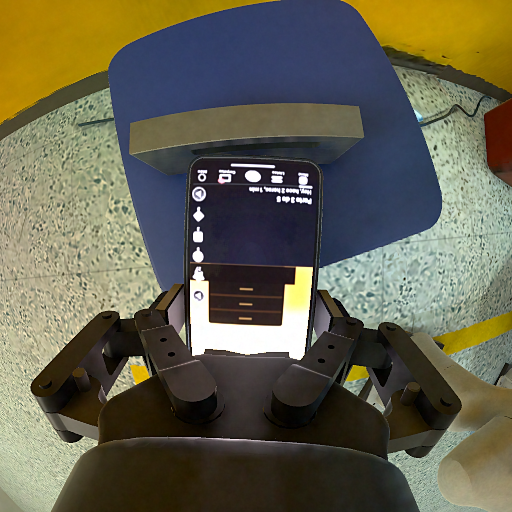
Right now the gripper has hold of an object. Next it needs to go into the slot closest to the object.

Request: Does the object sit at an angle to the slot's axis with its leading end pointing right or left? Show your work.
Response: Leading end at (256, 156)
50 mm back along its center line: (252, 243)
If it were straight, that would be at (262, 243)
The difference has a component of 10.1 px left
At about 1.79 px/mm, that's 10.1 / 1.79 = 5.6 mm
Its tail end leans asin(5.6 / 50) = 6° that way, so its leading end points right
Answer: Right
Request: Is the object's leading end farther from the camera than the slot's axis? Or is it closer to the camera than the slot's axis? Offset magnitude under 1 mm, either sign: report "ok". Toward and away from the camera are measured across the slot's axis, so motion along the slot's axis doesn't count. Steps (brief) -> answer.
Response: Leading end at (256, 156), slot at (255, 146)
Gap along the axis ≈ 7.7 mm
Pushed straight in, it lands at (255, 143)
Its miss has a component of 2.9 px closer to the camera
Scale that way ≈ 0.52 px/mm
Offset = 2.9 / 0.52 = 5.6 mm
Answer: Closer
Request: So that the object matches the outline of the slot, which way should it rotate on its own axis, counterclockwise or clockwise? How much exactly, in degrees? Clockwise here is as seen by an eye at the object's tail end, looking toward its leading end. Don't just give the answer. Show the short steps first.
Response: Across its leading end, its midline runs from (198, 155) to (313, 160)
Matched to the slot, that would run from (198, 155) to (313, 160)
So it's rolled about 0°
Answer: 0°
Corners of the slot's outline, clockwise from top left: (189, 150), (322, 141), (317, 147), (193, 155)
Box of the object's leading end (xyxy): [198, 153, 314, 161]
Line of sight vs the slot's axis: 72°
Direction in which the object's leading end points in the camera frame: [0.04, -0.99, -0.12]
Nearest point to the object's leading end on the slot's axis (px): (256, 158)
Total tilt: 7°
